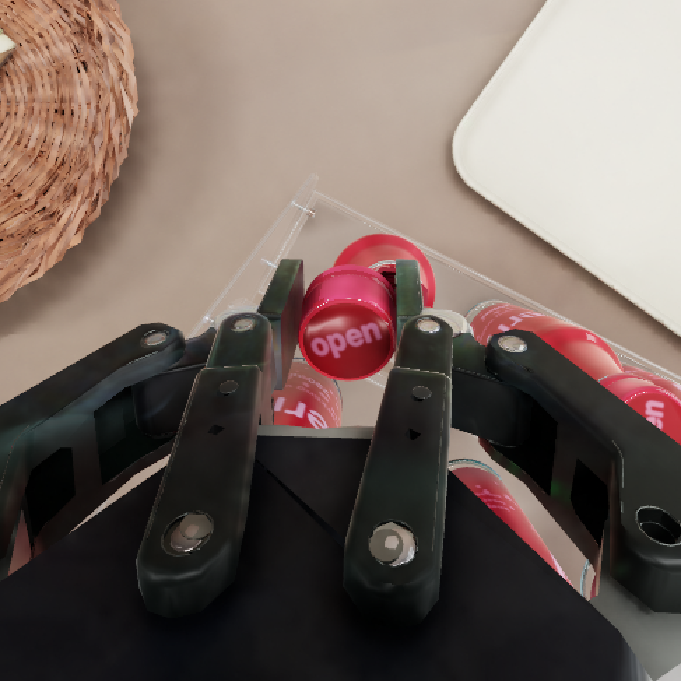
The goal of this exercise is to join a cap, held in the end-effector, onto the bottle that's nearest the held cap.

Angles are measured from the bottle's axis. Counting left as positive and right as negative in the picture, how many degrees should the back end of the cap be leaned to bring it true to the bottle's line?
-3°
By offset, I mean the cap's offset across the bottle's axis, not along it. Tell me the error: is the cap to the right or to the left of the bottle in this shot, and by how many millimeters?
To the left, 14 millimeters
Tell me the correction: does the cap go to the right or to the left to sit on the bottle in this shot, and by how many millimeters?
To the right, 14 millimeters
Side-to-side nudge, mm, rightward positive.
14 mm
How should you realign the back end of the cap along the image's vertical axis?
Tilt it up
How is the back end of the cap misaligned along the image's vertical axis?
Tilted down
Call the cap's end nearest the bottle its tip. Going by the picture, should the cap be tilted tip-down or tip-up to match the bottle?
tip-down
